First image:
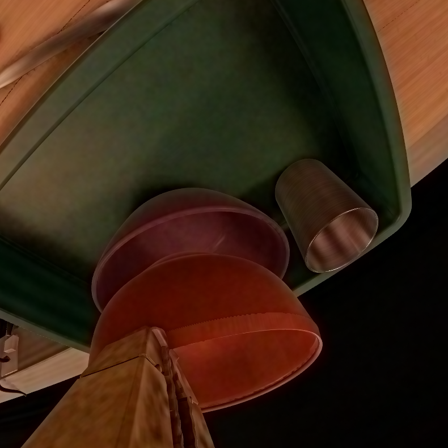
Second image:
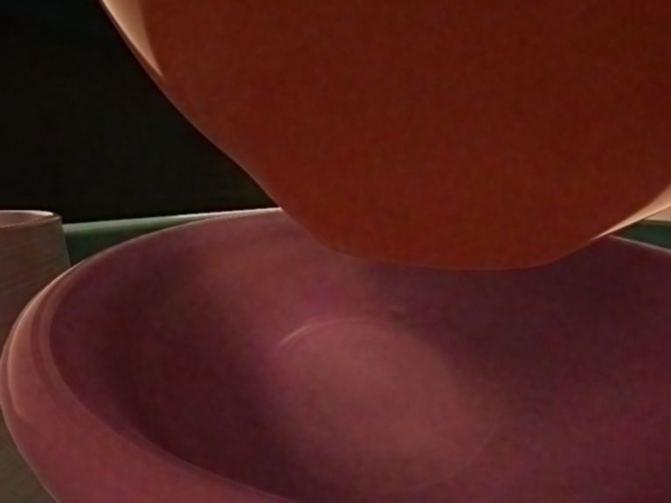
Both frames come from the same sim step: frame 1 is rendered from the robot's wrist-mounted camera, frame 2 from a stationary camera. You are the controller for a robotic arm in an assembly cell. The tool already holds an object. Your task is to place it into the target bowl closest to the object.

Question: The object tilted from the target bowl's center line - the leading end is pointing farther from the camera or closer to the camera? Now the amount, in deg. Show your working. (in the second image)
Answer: Leading end at (416, 232)
50 mm back along its center line: (435, 25)
If it were straight, that would be at (438, 23)
The difference has a component of 1.6 px farther from the camera
At about 2.77 px/mm, that's 1.6 / 2.77 = 0.6 mm
Its rear end leans asin(0.6 / 50) = 1° that way, so its leading end points closer to the camera
Final answer: 1° closer

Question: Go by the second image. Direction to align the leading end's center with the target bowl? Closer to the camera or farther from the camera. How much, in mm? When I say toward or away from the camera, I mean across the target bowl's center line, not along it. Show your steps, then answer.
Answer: The second image: leading end at (416, 232), target bowl at (373, 230)
The first image: leading end at (184, 279), target bowl at (195, 287)
Let g be the gap along the axis, d the offset away from the second image's camera, and s the offset to the right in the second image
s ≈ 13.6 mm
In the second image it looks -0.3 mm out along the axis: 0.98 g + 0.2 d - 0.02 s = -0.3
In the first image it looks -6.1 mm across the axis (right is positive): -0.5 d - 0.87 s = -6.1
Solving: g = 2.3 mm, d = -11.5 mm
Final answer: 11.5 mm farther

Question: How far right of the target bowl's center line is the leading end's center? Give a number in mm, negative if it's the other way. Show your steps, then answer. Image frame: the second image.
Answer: Leading end at (416, 232), target bowl at (373, 230)
Gap along the axis ≈ 2.2 mm
Pushed straight in, it lands at (415, 240)
Its miss has a component of 42.2 px right
Scale that way ≈ 3.11 px/mm
Offset = 42.2 / 3.11 = 13.6 mm
Final answer: 13.6
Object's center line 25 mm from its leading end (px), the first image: (191, 308)
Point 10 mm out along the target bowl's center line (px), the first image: (197, 298)
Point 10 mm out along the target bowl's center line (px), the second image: (374, 202)
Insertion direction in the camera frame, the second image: [0.00, 0.96, 0.29]
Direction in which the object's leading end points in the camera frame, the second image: [0.00, 0.96, 0.28]
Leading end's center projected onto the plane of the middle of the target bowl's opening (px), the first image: (183, 277)
